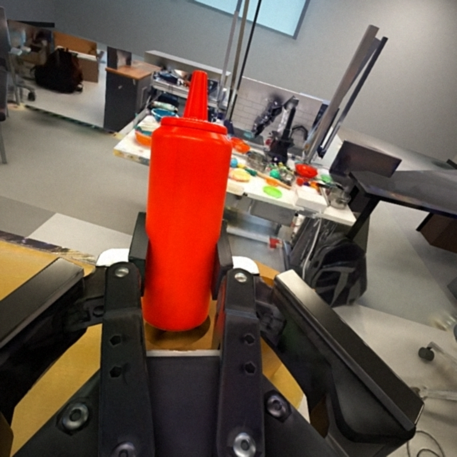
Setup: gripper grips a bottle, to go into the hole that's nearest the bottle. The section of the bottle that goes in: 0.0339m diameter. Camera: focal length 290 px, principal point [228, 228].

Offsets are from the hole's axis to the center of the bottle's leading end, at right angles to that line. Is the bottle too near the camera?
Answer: Yes

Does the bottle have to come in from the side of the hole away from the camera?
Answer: No

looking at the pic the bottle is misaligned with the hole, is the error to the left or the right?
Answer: to the left

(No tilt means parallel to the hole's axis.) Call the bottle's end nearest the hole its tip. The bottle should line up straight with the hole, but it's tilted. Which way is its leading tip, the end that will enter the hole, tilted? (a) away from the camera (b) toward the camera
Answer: b

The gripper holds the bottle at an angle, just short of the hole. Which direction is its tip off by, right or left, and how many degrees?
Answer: Left, 10.6 degrees

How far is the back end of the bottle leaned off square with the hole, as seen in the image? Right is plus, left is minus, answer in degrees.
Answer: 10.6°

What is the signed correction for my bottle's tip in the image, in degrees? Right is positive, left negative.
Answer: 10.6°
